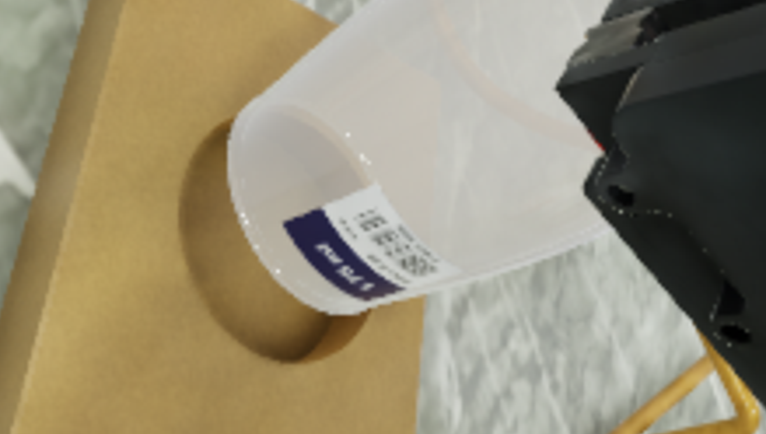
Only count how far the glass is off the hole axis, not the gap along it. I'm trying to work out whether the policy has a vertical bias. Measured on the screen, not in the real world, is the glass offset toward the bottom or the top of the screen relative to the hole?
Top
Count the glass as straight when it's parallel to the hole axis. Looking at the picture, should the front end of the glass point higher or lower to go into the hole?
higher
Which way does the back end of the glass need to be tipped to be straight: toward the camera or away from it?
The back end needs to be tipped toward the camera.
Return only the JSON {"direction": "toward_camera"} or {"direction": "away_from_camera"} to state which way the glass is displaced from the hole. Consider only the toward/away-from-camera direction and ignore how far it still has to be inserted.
{"direction": "away_from_camera"}
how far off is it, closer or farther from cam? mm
farther, 3 mm
